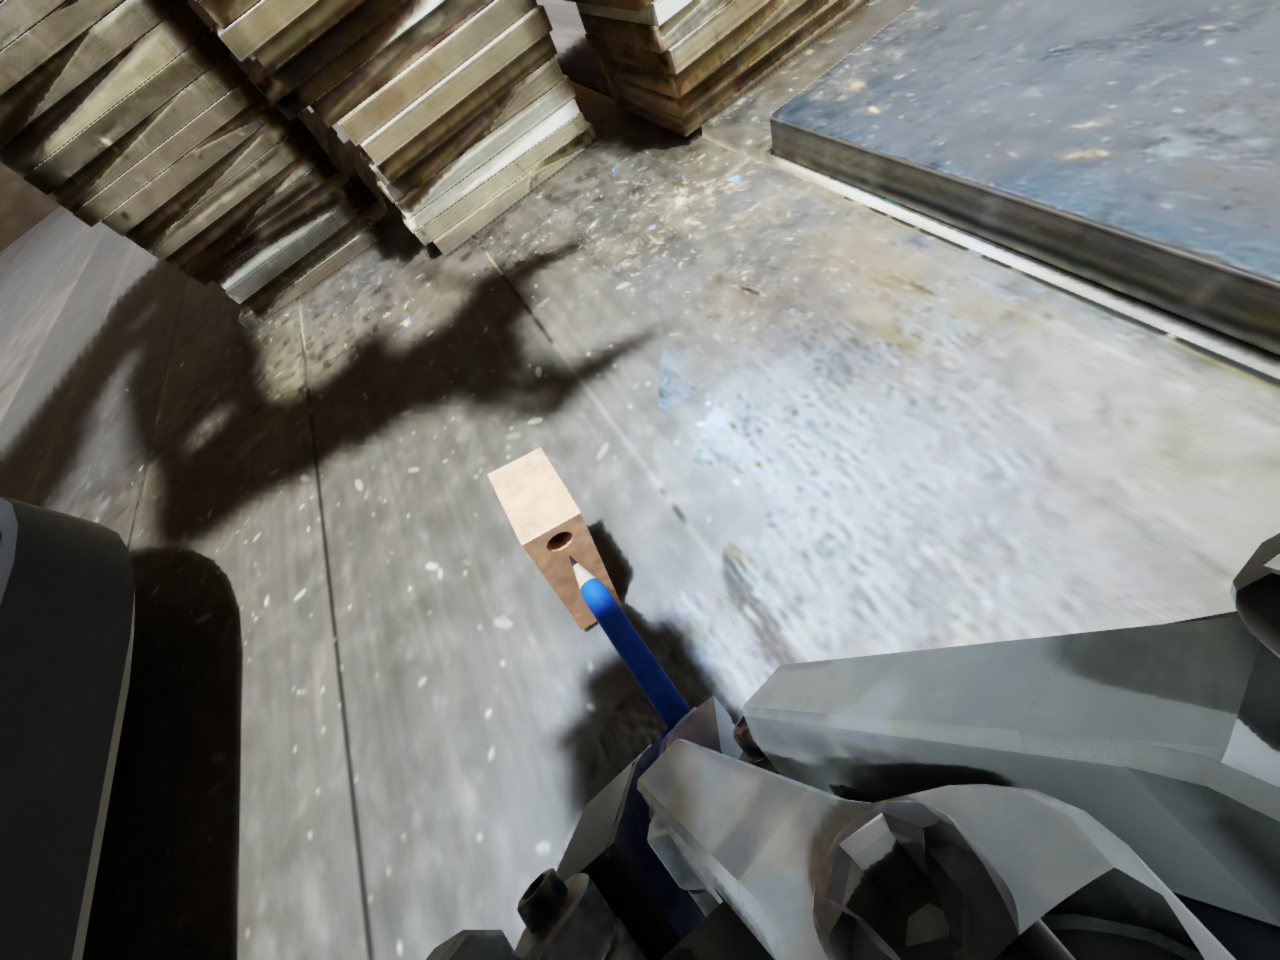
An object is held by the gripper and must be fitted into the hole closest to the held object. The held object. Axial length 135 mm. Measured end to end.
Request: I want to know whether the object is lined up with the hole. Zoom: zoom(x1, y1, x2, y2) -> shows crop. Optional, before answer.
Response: zoom(510, 490, 640, 620)
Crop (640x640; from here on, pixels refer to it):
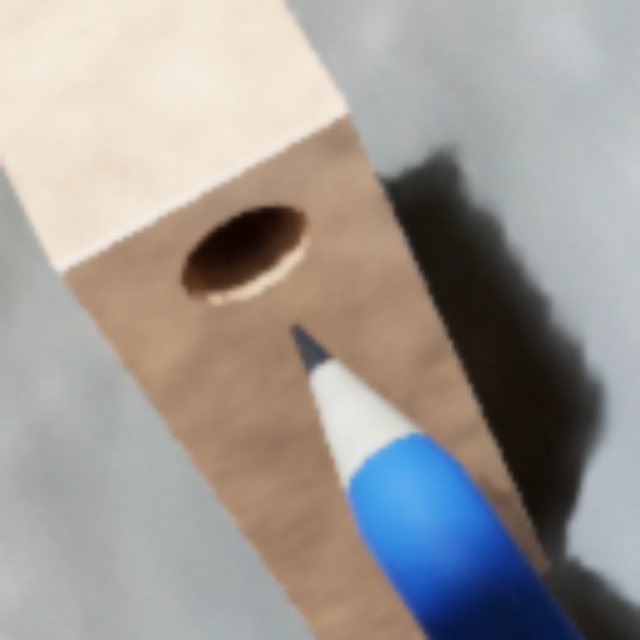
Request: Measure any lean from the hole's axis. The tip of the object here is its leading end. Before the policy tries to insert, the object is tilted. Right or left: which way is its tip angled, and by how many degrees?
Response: Left, 4.2 degrees
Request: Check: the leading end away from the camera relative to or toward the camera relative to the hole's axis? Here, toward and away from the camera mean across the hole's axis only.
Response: Away
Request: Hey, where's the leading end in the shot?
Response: [294, 327]
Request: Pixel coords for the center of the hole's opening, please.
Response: [247, 255]
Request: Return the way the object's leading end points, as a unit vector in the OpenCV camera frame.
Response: [-0.57, -0.63, 0.53]
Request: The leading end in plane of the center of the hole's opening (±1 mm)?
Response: Yes
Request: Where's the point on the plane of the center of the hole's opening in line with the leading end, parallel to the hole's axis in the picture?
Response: [293, 325]
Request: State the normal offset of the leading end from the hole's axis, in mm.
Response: 10 mm
